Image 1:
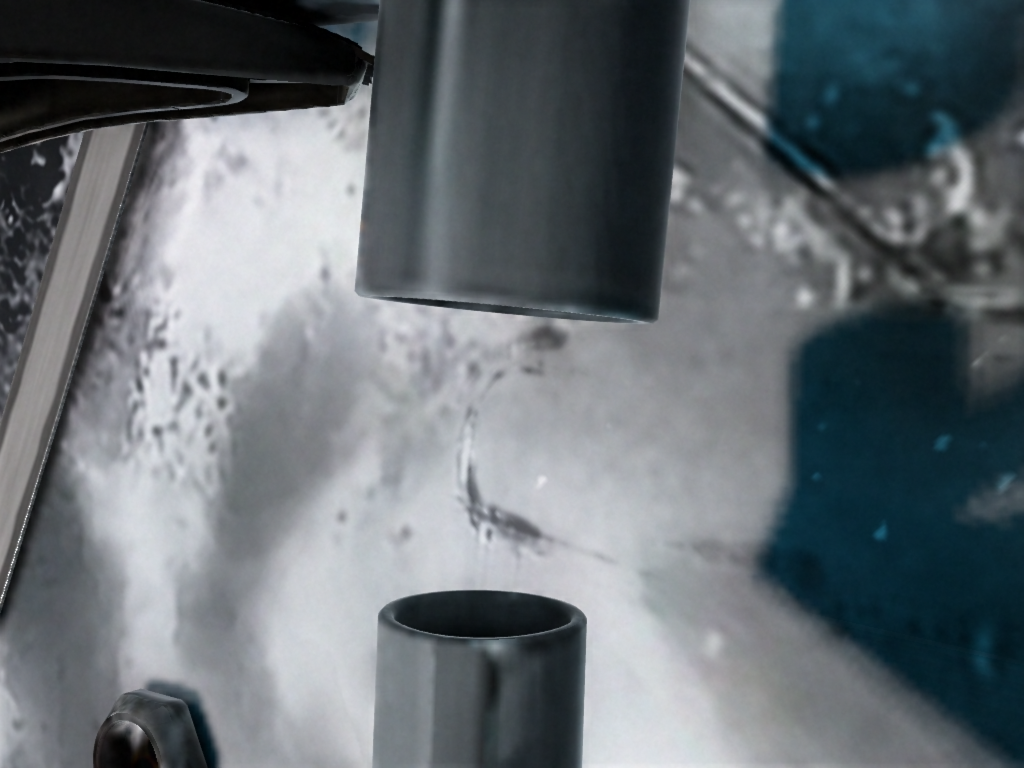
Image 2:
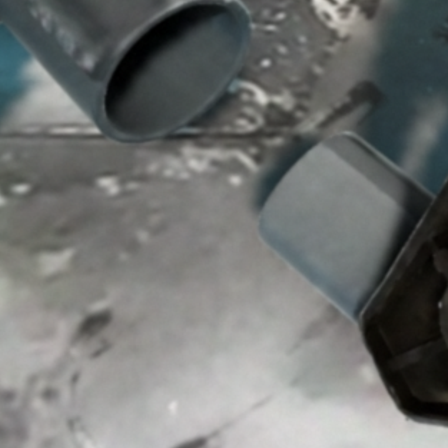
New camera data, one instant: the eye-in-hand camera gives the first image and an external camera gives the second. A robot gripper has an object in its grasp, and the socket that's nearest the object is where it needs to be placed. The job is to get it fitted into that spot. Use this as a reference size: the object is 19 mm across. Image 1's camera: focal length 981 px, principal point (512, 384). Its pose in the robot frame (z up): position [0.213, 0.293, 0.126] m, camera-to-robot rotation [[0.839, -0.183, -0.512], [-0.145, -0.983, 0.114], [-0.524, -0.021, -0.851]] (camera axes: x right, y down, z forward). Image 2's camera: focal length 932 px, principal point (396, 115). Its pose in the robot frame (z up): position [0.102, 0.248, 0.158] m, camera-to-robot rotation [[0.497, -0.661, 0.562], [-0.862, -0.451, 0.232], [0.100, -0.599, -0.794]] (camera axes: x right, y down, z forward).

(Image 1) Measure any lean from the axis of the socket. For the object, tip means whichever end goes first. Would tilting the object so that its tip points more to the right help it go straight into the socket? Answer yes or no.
yes

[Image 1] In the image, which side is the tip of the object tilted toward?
Left

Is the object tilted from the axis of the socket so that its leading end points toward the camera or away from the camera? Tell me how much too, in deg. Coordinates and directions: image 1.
Away, 4.1°

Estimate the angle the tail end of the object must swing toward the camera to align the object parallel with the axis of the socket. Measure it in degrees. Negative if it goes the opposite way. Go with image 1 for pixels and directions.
-4.1

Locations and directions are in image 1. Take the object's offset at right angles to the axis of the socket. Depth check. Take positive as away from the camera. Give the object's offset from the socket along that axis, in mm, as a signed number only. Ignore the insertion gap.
-1.9
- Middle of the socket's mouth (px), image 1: (506, 309)
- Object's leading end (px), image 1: (483, 608)
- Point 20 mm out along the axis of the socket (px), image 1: (485, 523)
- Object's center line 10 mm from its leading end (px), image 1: (479, 718)
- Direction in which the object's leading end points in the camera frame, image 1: [0.03, -1.00, 0.02]
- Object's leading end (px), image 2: (306, 185)
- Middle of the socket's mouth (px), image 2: (178, 72)
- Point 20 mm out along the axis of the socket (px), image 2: (263, 160)
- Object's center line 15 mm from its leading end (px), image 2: (389, 253)
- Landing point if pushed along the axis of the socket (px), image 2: (185, 61)
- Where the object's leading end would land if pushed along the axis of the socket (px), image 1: (512, 309)

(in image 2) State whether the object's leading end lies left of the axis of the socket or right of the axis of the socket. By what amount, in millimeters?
Right, 1.9 mm

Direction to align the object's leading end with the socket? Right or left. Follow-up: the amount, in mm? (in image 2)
Left, 1.9 mm
